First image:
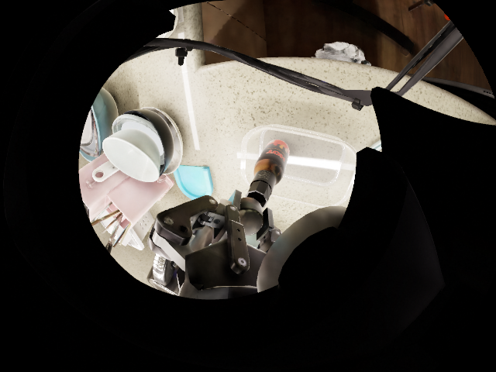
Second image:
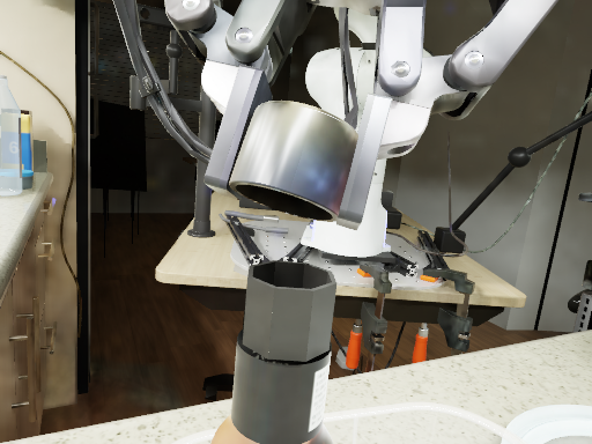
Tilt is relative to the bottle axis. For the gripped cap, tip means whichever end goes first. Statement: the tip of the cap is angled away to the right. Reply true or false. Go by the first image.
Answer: false
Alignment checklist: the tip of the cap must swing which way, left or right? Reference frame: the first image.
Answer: right
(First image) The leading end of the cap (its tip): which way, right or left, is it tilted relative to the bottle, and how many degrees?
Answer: Left, 13°
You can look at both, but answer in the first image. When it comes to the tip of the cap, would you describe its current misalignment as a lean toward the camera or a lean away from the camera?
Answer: Away
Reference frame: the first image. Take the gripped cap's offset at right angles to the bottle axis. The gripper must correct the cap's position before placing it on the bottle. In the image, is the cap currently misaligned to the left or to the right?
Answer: To the left
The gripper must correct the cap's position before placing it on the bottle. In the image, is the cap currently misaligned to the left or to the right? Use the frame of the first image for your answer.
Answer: To the left
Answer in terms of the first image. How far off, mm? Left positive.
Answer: 4.4 mm
